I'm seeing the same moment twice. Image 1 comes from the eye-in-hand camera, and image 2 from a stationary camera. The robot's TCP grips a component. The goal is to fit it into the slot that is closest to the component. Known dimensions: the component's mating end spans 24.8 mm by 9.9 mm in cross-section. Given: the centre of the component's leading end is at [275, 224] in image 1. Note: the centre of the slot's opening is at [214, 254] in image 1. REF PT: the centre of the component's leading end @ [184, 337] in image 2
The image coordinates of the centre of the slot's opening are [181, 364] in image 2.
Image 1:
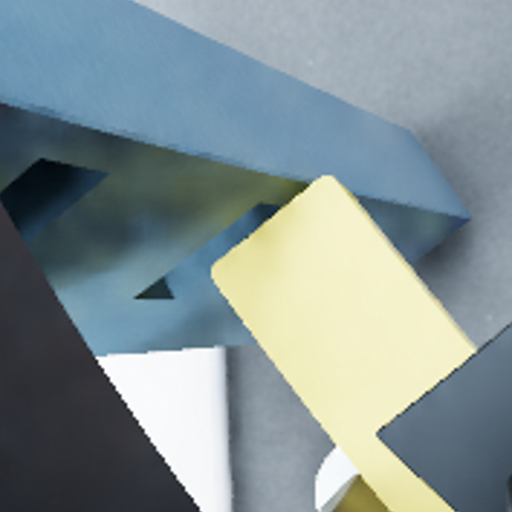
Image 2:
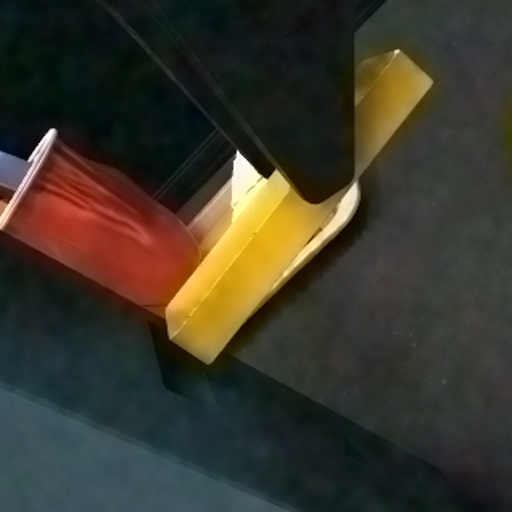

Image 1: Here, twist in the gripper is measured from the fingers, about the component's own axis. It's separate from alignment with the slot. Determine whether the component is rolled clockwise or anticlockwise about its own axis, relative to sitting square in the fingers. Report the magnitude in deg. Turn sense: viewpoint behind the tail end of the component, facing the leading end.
Clockwise, 9.1°
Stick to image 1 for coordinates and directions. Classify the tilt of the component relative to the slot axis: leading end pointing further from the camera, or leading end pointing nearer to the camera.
Nearer
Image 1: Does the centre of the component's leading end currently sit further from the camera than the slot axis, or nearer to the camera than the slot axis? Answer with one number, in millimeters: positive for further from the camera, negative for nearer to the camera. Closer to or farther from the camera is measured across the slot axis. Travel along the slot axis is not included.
-3
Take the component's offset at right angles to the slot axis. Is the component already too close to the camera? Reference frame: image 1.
Yes
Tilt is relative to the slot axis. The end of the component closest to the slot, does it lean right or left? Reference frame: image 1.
It leans left.
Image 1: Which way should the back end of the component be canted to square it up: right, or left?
It should be canted left.
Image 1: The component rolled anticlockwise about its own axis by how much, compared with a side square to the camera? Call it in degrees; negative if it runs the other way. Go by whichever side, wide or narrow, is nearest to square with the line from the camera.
8.2
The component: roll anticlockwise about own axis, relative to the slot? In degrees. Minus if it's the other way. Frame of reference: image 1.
-10.7
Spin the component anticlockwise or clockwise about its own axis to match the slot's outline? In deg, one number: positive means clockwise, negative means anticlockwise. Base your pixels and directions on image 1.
-10.7
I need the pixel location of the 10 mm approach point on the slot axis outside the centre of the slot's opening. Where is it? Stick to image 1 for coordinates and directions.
[245, 306]
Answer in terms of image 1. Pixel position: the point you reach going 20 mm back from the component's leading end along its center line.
[351, 322]
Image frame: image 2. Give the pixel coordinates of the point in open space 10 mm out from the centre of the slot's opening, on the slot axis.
[210, 326]
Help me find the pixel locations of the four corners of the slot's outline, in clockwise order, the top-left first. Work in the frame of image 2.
[147, 320], [195, 345], [220, 415], [164, 388]
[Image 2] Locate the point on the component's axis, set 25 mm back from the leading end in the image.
[254, 248]
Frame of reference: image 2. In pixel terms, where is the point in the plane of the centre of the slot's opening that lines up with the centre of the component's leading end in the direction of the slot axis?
[180, 342]
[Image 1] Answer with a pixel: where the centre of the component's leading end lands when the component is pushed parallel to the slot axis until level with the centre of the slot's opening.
[270, 216]
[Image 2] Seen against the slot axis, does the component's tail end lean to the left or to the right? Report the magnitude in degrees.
Right, 1.3°
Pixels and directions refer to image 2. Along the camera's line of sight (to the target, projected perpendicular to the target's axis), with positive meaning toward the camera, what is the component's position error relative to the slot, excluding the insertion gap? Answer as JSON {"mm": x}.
{"mm": -11}
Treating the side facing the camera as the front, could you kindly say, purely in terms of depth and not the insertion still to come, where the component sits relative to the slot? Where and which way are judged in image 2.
Behind it
